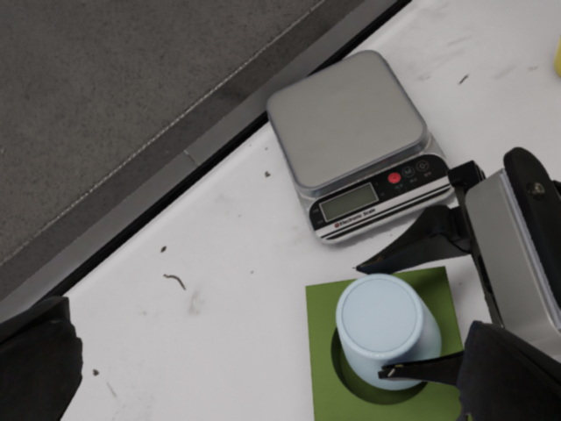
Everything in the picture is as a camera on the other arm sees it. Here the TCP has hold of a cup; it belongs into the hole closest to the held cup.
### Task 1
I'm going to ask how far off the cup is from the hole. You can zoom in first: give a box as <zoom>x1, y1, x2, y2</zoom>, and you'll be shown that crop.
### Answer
<zoom>280, 181, 520, 421</zoom>
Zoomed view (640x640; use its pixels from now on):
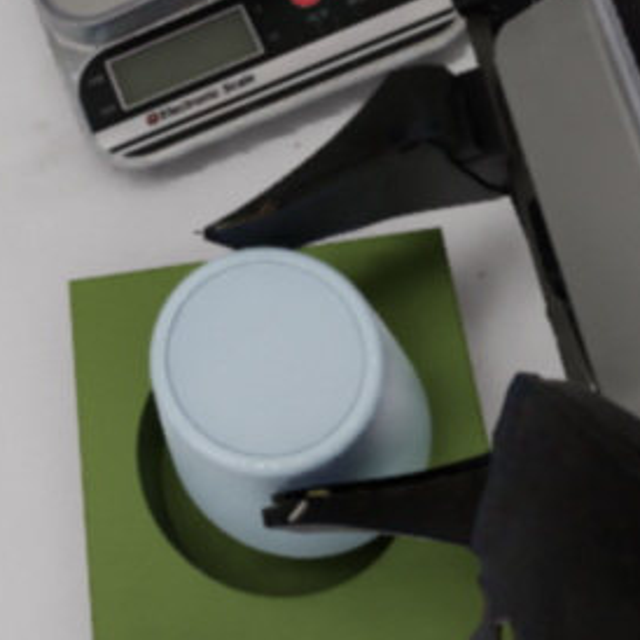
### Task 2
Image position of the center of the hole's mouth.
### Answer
(272, 450)
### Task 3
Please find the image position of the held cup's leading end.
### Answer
(295, 422)
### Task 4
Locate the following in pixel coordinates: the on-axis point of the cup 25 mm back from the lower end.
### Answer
(286, 404)
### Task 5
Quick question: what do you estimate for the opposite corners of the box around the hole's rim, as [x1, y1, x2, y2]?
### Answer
[136, 317, 417, 597]
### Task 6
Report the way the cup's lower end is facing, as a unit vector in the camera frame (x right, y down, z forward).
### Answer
[0.30, 0.44, 0.85]
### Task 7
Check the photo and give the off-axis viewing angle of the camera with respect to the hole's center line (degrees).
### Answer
12
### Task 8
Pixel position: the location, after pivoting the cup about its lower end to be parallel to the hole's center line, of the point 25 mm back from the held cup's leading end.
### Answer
(284, 404)
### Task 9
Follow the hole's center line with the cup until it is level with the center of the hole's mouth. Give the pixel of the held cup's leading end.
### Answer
(295, 423)
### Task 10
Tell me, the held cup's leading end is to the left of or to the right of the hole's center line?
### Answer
Right
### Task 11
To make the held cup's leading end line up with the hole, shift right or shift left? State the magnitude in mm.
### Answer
7.7 mm left
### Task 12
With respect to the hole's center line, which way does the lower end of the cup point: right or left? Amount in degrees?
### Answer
1° left
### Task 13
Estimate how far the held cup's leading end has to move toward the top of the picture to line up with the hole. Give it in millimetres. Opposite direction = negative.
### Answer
-7.2
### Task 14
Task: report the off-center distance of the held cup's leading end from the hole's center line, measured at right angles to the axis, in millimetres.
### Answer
10.5
